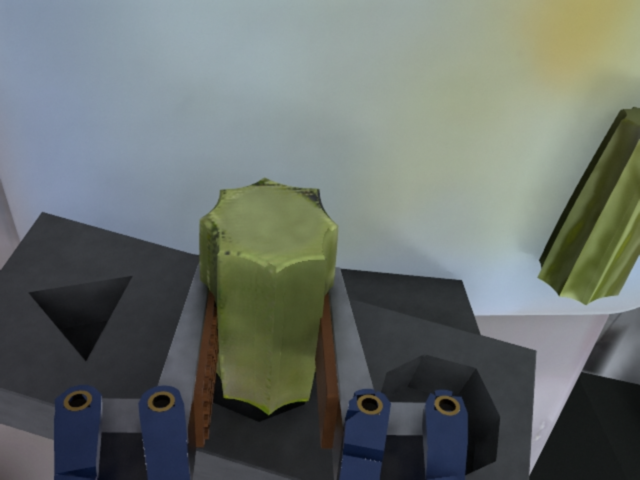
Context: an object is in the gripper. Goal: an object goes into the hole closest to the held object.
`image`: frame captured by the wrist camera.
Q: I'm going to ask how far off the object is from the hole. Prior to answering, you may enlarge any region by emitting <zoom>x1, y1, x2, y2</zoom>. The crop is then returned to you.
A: <zoom>130, 90, 520, 480</zoom>
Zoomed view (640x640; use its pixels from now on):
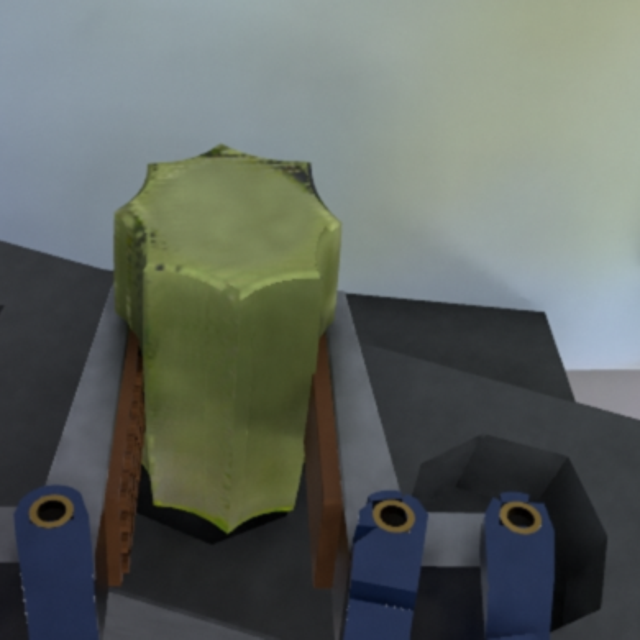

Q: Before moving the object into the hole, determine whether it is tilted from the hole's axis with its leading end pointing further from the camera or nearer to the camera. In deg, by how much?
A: nearer, 9 degrees

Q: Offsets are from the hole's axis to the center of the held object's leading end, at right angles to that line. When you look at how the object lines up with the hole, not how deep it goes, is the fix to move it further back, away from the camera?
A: Yes

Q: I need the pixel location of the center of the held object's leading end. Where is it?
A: (225, 454)

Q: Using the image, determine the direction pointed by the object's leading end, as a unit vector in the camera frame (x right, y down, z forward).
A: [-0.08, 0.72, 0.69]

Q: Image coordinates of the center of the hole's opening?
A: (209, 442)

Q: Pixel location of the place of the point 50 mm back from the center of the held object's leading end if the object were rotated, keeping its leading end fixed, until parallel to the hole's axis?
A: (234, 330)

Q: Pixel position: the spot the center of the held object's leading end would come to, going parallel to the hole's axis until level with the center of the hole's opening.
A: (224, 461)

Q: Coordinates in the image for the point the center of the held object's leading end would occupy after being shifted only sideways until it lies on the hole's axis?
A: (210, 435)

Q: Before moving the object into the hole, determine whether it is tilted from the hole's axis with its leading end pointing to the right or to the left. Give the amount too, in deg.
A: right, 1 degree

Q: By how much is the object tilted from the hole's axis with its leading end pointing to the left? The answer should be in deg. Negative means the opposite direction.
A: -1

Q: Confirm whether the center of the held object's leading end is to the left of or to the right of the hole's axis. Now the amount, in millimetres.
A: right, 3.4 mm

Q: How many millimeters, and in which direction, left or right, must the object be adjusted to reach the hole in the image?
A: 3.4 mm, left

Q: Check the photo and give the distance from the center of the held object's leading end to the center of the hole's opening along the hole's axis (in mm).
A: 3.3 mm

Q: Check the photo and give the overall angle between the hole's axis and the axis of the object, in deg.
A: 9 degrees
